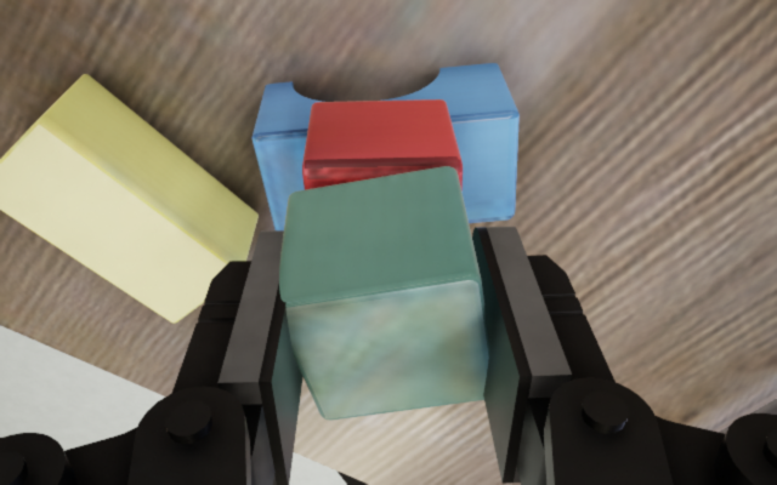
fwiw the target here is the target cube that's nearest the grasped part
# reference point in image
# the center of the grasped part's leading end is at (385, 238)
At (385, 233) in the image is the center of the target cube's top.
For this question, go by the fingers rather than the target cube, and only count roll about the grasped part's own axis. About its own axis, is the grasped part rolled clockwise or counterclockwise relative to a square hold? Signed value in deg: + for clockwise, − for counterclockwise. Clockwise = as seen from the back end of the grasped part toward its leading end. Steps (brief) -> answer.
Across its leading end, its midline runs from (307, 251) to (466, 226)
Square in the fingers, that would run from (305, 240) to (466, 237)
So it's rolled about 10° counterclockwise
Answer: -10
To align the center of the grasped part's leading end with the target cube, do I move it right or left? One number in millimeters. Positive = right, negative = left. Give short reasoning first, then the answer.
Leading end at (385, 238), target cube at (385, 233)
Gap along the axis ≈ 1.3 mm
Pushed straight on, it lands at (385, 234)
Its miss has a component of 0.4 px right
Scale that way ≈ 5.21 px/mm
Offset = 0.4 / 5.21 = 0.1 mm
Answer: -0.1
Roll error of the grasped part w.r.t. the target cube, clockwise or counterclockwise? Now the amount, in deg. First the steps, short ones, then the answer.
Across its leading end, its midline runs from (307, 251) to (466, 226)
Matched to the target cube, that would run from (305, 241) to (466, 236)
So it's rolled about 10° counterclockwise
Answer: 10° counterclockwise
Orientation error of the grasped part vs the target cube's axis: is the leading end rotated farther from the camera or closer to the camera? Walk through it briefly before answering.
Leading end at (385, 238)
20 mm back along its center line: (389, 315)
If it were straight, that would be at (388, 310)
The difference has a component of 5.8 px farther from the camera
At about 4.47 px/mm, that's 5.8 / 4.47 = 1.3 mm
Its back end leans asin(1.3 / 20) = 4° that way, so its leading end points closer to the camera
Answer: closer
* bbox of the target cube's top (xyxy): [301, 167, 466, 291]
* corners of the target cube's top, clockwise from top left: (301, 171), (466, 167), (458, 288), (314, 291)
